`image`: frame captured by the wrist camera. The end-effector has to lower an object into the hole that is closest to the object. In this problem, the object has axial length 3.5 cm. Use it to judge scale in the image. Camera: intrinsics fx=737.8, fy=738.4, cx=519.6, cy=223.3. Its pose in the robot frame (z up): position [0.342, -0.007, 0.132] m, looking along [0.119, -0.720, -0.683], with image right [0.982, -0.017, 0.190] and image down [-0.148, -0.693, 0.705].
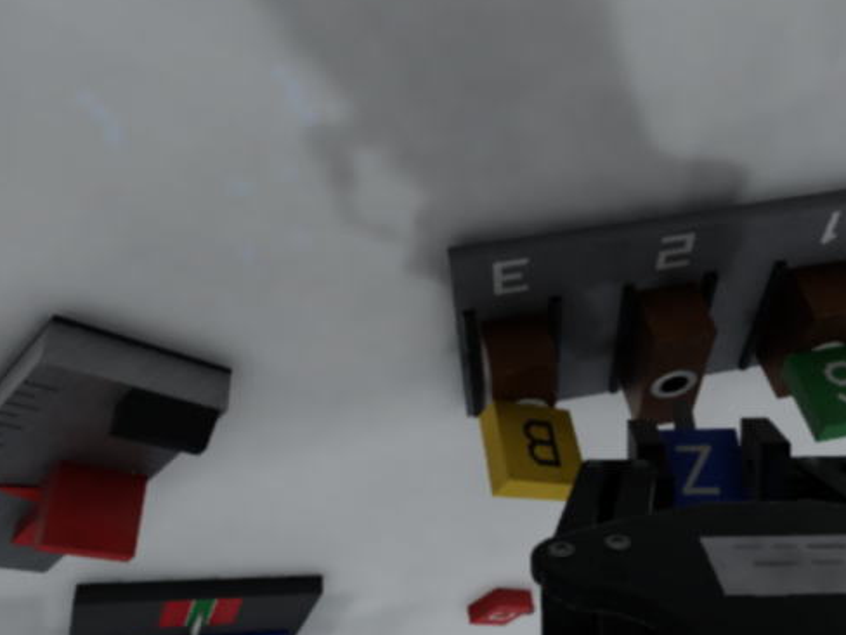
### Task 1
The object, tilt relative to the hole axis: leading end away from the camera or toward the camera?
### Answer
Away

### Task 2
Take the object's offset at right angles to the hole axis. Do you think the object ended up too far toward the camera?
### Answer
No

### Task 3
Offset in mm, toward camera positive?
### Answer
-2.1 mm

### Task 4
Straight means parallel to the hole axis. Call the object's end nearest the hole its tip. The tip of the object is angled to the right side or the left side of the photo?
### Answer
It is angled to the right side.

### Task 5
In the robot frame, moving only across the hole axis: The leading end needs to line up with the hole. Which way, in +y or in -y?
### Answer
+y

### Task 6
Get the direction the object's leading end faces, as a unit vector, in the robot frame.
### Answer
[0.18, -0.02, -0.98]

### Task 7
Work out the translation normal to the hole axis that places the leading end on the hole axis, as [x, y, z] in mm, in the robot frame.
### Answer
[-0.4, 2.0, 0.0]

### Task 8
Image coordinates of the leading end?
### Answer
(680, 402)

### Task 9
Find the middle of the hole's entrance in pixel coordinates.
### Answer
(674, 384)

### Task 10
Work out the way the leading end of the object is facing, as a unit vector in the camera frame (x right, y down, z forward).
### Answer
[-0.01, -0.71, 0.71]

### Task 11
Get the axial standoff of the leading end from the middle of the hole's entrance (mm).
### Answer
5.0 mm

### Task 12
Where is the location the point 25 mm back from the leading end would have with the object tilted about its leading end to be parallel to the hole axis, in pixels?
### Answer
(711, 483)

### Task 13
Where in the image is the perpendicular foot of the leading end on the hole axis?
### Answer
(679, 399)

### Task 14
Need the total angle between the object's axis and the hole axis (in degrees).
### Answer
10°
